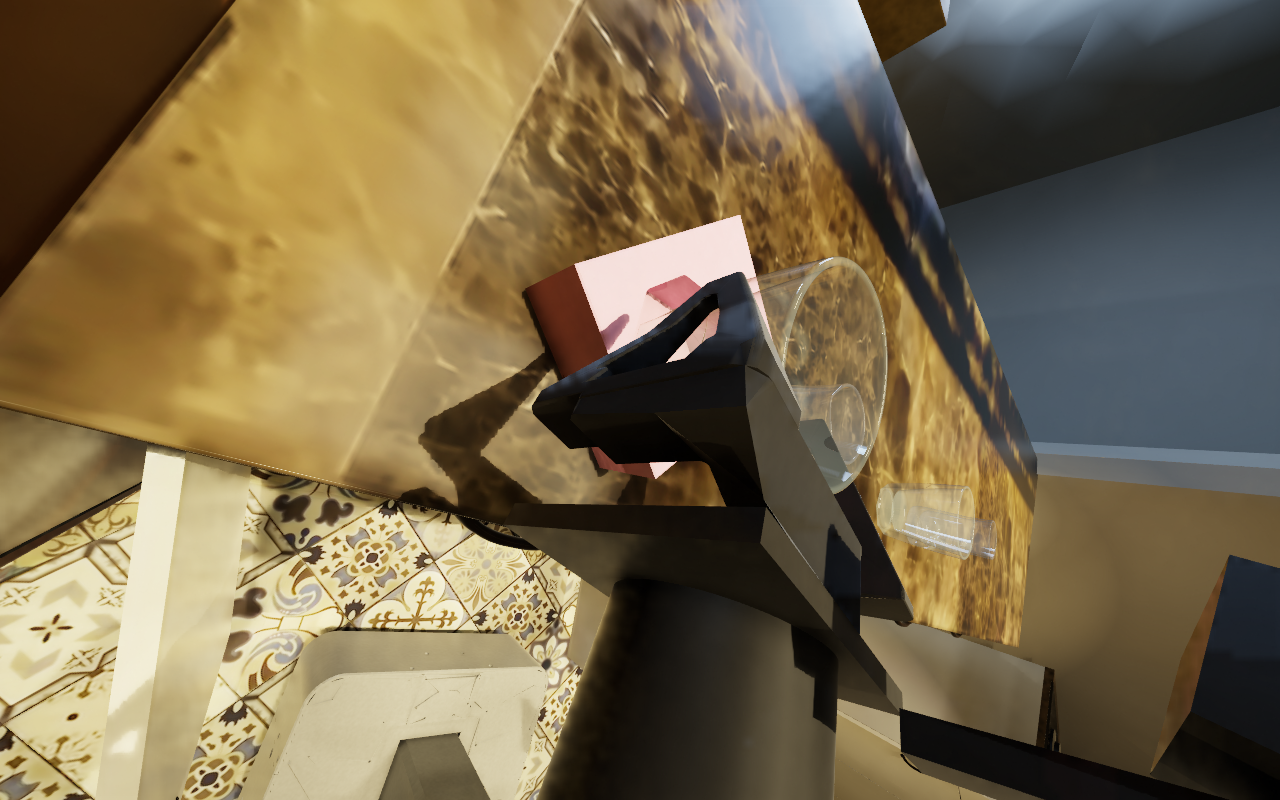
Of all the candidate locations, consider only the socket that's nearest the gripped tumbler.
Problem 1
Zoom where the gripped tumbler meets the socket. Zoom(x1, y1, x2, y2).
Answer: zoom(510, 110, 950, 550)
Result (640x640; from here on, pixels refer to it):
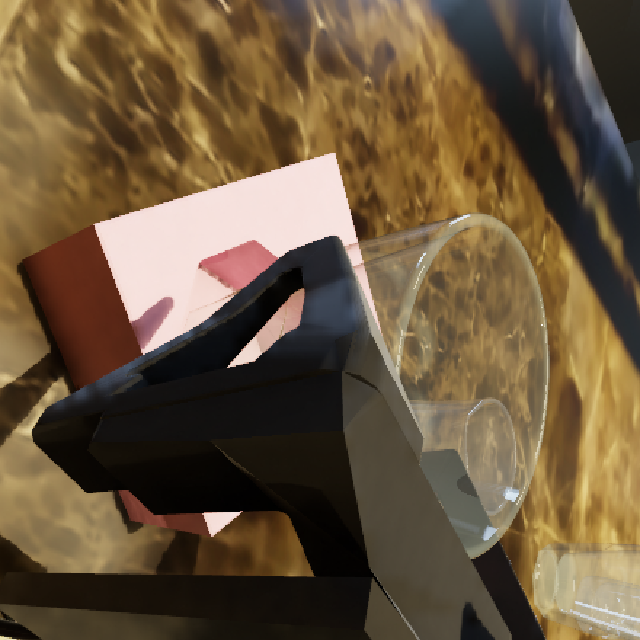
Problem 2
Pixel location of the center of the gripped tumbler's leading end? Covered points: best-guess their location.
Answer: (236, 384)
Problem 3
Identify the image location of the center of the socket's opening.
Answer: (258, 346)
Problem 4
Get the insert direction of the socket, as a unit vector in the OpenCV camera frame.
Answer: [-0.65, 0.01, 0.76]
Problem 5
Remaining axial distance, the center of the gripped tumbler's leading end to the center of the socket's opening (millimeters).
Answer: 2.8 mm
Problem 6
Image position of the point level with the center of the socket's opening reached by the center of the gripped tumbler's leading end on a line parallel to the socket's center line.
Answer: (230, 384)
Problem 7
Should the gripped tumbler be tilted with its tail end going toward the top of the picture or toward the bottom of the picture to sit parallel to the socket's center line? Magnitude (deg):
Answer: 4° up
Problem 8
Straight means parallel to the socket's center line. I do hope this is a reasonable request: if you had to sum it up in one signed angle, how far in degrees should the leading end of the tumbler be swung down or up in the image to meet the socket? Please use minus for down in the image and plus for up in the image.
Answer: -4°
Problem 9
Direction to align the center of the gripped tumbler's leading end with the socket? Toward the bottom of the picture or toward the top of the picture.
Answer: Up
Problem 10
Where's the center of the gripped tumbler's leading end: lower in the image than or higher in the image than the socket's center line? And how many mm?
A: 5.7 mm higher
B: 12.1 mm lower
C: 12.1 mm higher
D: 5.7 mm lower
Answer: B
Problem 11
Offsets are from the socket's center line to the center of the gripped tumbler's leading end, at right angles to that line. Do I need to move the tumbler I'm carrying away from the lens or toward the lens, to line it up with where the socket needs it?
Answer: I need to move it away from the lens.
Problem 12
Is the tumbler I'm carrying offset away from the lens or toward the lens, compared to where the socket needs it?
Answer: It's offset toward the lens.
